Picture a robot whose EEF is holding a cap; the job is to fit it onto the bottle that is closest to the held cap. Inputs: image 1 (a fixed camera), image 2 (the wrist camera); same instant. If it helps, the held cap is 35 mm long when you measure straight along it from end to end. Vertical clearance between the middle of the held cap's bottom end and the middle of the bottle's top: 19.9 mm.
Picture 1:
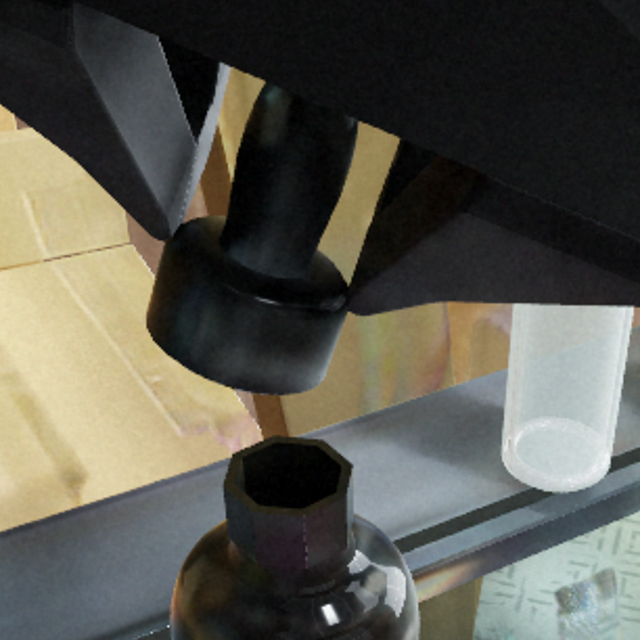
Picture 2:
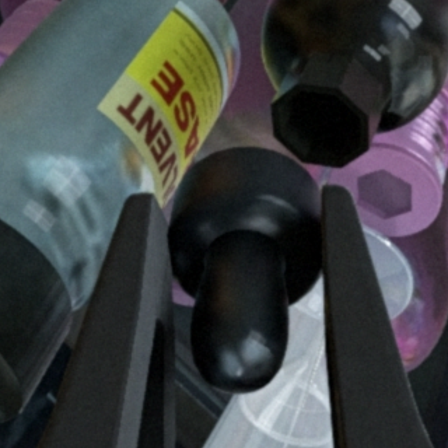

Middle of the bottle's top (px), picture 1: (288, 474)
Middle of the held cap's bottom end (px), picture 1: (236, 349)
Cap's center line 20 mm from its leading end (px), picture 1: (281, 201)
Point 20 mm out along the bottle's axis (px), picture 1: (281, 348)
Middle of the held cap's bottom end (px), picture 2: (248, 208)
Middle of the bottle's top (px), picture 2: (319, 127)
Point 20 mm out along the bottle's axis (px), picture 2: (282, 209)
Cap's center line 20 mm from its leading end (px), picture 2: (242, 295)
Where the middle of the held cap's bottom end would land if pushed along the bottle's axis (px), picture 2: (288, 127)
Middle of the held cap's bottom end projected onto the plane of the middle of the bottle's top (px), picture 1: (247, 475)
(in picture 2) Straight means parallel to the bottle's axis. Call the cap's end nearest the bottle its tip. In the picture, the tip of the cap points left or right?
left
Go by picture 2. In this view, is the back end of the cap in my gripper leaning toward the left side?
No
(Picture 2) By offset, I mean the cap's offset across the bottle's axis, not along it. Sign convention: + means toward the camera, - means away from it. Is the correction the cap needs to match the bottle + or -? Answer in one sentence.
The correction is +.
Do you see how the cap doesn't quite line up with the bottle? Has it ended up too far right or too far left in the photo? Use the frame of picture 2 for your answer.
It's ended up too far left.
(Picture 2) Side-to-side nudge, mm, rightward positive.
4.5 mm
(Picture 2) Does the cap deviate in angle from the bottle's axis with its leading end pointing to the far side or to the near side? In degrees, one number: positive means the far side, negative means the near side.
15
